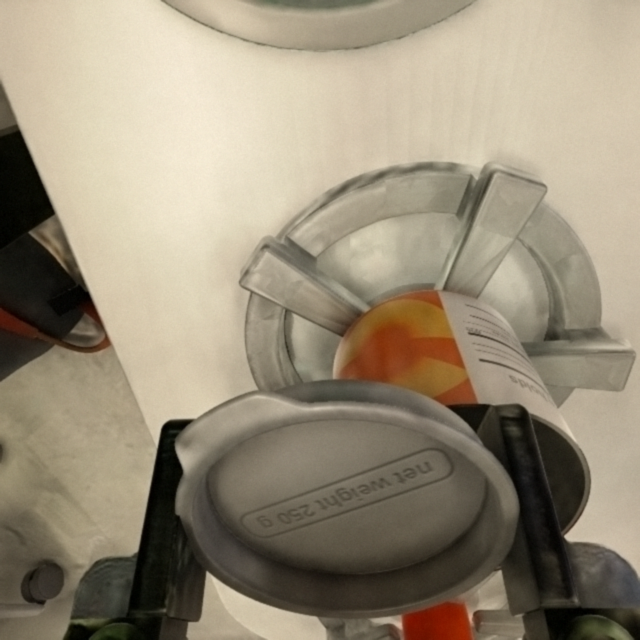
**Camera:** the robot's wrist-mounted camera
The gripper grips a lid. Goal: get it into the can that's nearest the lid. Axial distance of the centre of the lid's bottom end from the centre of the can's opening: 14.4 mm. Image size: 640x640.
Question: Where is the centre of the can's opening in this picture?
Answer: (456, 500)
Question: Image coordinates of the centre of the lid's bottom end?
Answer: (344, 490)
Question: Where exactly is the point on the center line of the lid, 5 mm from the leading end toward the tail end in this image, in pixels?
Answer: (344, 511)
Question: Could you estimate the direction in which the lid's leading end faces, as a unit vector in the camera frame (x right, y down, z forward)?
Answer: [0.04, -0.54, 0.84]
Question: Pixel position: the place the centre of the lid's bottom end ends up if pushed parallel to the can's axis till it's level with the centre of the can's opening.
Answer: (344, 441)
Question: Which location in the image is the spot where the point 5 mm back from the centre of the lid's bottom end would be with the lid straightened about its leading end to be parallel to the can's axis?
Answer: (344, 511)
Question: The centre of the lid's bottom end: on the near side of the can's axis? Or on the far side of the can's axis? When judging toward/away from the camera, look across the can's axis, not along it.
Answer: Near side
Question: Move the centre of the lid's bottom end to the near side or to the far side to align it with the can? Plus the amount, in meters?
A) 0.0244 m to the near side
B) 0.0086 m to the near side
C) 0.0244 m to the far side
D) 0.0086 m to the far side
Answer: C
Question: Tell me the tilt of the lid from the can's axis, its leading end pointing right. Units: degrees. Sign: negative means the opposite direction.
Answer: 1
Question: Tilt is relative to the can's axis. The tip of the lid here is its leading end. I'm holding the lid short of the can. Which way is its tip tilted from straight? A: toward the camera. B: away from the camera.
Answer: A
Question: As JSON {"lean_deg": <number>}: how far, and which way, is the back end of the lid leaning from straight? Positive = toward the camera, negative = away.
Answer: {"lean_deg": -2}
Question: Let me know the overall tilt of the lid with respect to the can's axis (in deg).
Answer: 2°
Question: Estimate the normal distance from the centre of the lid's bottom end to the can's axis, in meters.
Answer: 0.0350 m
